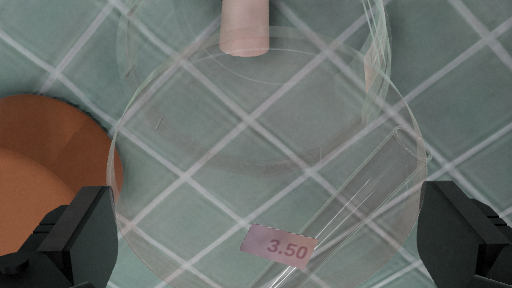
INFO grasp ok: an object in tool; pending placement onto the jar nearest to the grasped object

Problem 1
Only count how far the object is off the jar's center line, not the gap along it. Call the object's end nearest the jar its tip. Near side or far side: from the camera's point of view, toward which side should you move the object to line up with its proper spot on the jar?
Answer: Near side

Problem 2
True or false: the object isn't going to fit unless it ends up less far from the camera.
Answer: True

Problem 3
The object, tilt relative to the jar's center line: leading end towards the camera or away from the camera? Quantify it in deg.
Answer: away, 7 deg

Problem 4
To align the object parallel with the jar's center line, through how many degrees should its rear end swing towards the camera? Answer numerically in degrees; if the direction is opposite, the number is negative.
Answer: -7

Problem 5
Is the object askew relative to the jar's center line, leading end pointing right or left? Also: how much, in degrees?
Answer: left, 7 deg

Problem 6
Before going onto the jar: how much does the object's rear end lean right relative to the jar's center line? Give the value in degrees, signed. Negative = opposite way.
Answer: +7

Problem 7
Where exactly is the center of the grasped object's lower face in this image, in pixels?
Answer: (266, 173)

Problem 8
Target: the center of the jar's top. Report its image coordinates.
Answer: (249, 72)

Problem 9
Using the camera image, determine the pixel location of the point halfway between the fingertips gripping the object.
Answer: (267, 210)

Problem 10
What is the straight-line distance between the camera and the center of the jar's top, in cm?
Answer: 15.7 cm

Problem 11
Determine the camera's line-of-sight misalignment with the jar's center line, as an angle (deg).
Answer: 27 deg

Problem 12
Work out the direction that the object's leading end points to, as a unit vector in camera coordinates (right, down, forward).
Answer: [-0.02, -0.47, 0.88]

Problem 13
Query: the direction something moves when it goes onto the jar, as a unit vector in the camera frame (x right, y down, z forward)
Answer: [0.12, -0.55, 0.83]

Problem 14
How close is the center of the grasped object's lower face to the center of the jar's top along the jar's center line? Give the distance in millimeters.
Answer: 20 mm

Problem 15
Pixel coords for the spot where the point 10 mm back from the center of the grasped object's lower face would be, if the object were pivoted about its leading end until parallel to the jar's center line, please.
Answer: (262, 196)

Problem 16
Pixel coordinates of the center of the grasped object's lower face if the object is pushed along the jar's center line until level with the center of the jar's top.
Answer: (273, 134)
